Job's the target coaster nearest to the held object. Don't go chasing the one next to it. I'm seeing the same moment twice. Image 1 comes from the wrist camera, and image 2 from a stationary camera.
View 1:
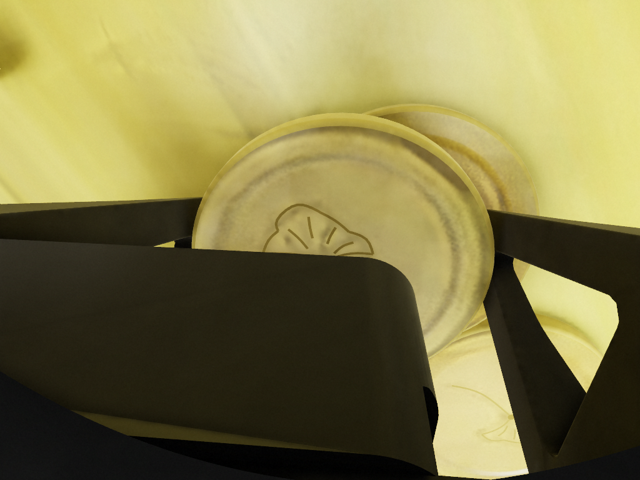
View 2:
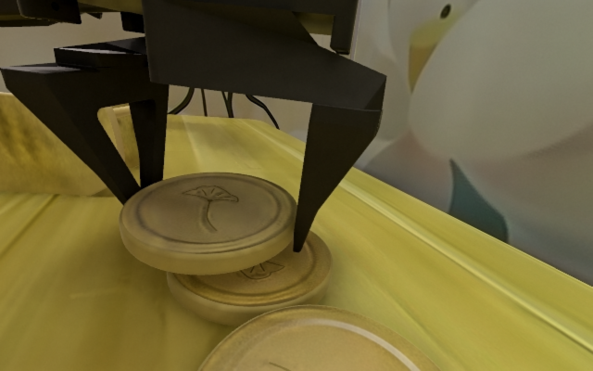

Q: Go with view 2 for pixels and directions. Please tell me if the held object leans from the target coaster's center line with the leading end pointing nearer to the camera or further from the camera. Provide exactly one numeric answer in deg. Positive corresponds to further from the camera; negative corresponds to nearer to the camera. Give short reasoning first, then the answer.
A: If it were straight, the held object would be seen about 63° from end-on
It's seen about 59° from end-on
Its tail end leans 63 - 59 = 4° nearer to the camera, so its leading end points further from the camera
So: 4

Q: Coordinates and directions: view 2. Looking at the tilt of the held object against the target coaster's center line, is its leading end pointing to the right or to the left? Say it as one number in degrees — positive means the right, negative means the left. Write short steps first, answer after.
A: Leading end at [216, 219]
10 mm back along its center line: [216, 200]
If it were straight, that would be at [216, 200]
The difference has a component of 0.4 px to the left
At about 2.18 px/mm, that's 0.4 / 2.18 = 0.2 mm
Its tail end leans asin(0.2 / 10) = 1° that way, so its leading end points to the right
So: 1

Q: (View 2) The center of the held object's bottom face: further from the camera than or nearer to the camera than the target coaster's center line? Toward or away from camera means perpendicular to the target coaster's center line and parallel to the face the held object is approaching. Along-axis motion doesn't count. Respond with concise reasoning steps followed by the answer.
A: View 2: leading end at [216, 219], target coaster at [254, 248]
View 1: leading end at [339, 255], target coaster at [405, 241]
Let g be the gap along the axis, d the offset away from view 2's camera, and s the offset to the right in view 2
s ≈ -18.7 mm
In view 2 it looks 13.5 mm out along the axis: 0.84 g + 0.54 d + 0.04 s = 13.5
In view 1 it looks -0.7 mm out along the axis: 0.41 g - 0.91 d = -0.7
Solving: g = 12.8 mm, d = 6.5 mm
So: further

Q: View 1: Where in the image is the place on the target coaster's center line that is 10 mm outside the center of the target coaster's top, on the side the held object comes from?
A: [409, 254]

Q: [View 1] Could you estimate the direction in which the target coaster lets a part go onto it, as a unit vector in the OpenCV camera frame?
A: [0.08, -0.39, 0.92]

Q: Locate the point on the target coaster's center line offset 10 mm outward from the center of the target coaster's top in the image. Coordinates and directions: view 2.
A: [255, 231]

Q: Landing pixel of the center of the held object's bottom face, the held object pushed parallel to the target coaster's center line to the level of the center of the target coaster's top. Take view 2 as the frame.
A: [216, 241]

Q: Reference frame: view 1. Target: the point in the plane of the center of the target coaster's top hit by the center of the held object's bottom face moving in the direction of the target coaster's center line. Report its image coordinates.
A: [341, 238]

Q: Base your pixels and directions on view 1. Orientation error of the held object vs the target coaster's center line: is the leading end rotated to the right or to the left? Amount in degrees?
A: 0°
